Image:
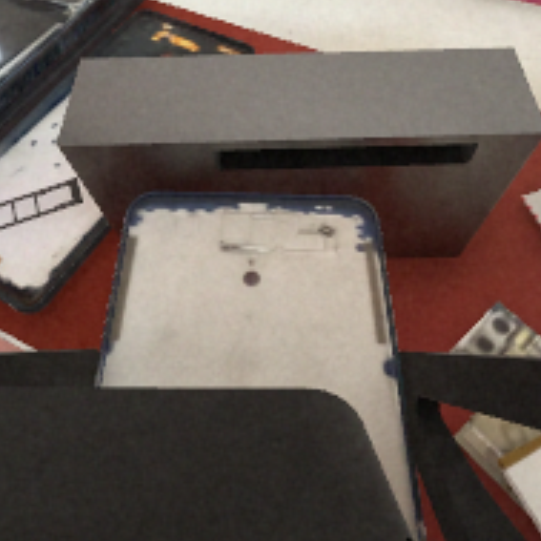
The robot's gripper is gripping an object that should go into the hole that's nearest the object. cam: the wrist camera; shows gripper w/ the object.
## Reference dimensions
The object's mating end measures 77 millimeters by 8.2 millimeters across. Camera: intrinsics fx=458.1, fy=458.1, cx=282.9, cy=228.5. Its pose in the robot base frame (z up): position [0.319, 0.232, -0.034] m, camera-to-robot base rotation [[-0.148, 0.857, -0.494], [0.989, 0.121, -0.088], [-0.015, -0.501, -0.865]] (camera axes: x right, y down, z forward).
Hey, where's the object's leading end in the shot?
(254, 199)

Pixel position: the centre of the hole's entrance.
(343, 157)

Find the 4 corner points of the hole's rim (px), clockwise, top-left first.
(212, 150), (479, 143), (468, 164), (216, 170)

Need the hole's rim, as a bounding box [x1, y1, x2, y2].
[212, 143, 479, 170]

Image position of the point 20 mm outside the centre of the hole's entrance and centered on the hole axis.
(350, 213)

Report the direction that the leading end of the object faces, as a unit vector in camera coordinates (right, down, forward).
[-0.02, -0.86, 0.51]

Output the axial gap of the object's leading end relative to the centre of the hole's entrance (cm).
0.63 cm

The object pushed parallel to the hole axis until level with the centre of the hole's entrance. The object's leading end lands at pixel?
(254, 183)

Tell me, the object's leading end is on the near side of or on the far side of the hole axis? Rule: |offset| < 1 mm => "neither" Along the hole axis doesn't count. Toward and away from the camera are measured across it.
far side

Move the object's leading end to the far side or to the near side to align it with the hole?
near side

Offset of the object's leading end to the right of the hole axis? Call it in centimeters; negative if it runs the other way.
-2.83

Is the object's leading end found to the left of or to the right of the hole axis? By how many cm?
left, 2.83 cm

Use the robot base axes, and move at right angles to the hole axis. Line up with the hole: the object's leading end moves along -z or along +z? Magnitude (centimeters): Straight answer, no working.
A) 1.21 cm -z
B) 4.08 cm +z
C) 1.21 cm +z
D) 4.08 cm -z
C

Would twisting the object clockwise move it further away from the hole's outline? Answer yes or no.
Yes

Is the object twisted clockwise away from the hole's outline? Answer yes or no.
Yes

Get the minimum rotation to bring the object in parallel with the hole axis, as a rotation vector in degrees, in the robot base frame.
[0, 1, 0]

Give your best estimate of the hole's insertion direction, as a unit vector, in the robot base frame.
[-0.99, -0.17, 0.00]

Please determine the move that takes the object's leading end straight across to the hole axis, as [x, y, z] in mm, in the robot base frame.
[-4.7, 27.4, 12.1]
